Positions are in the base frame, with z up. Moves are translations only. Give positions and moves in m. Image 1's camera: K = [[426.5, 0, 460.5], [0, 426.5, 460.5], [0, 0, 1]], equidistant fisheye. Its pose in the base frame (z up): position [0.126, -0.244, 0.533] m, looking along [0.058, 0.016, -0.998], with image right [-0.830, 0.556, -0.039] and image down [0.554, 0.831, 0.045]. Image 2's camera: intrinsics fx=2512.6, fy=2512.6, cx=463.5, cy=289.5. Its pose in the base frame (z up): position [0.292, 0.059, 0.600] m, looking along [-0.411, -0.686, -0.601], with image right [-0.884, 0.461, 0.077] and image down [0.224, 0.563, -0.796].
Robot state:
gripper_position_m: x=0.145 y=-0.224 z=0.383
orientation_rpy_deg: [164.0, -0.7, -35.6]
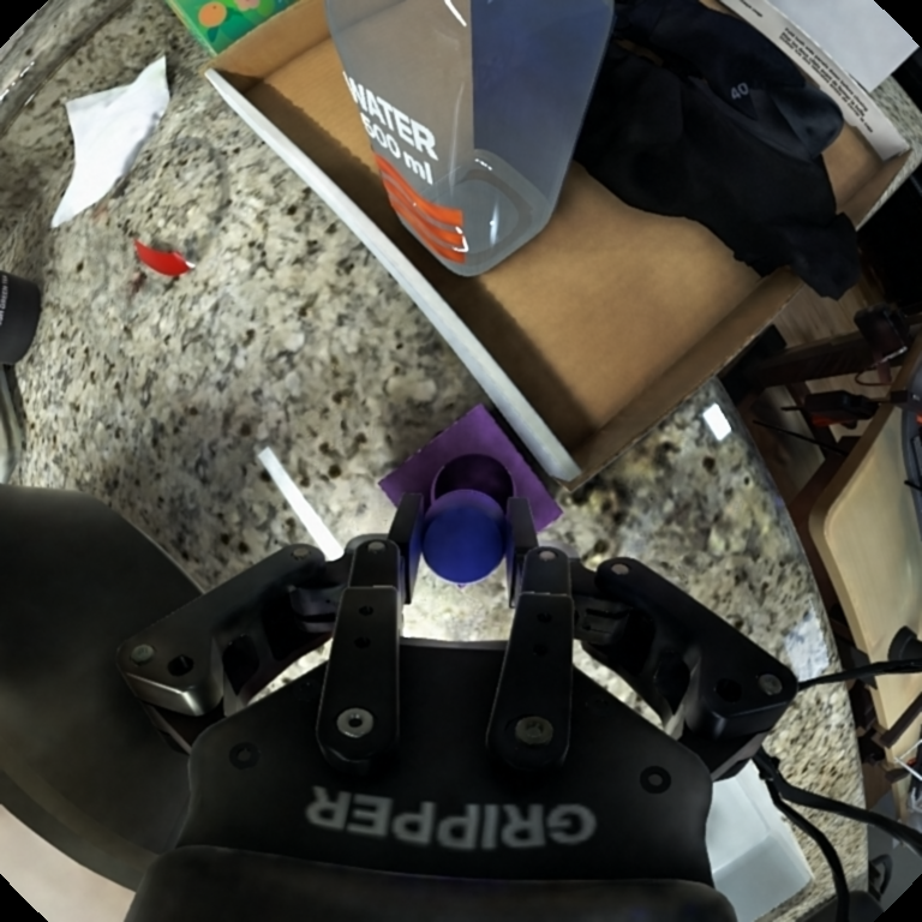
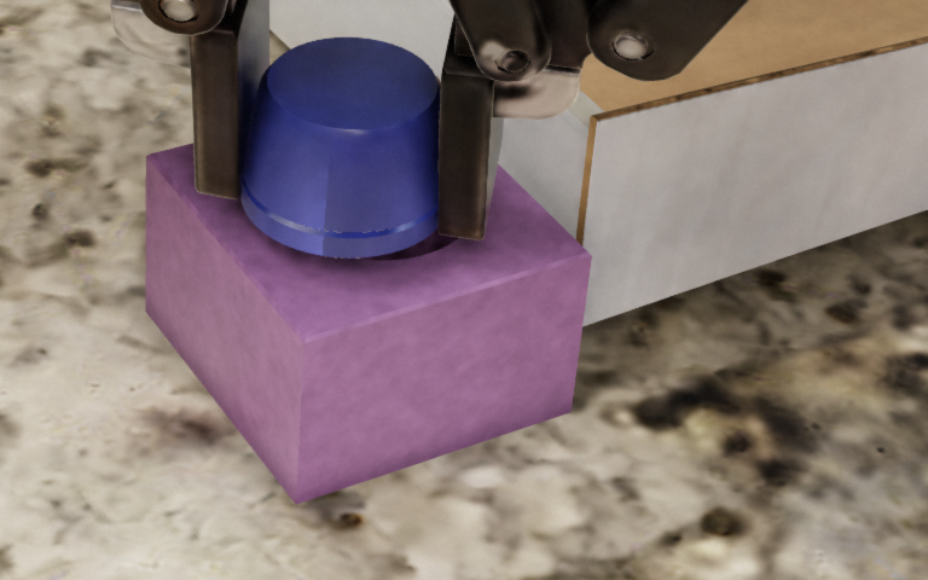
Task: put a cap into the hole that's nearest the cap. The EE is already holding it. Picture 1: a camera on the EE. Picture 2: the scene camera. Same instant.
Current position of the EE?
x=0.145 y=-0.224 z=0.383
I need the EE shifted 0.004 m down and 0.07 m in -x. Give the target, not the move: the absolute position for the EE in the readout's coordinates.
x=0.075 y=-0.224 z=0.379
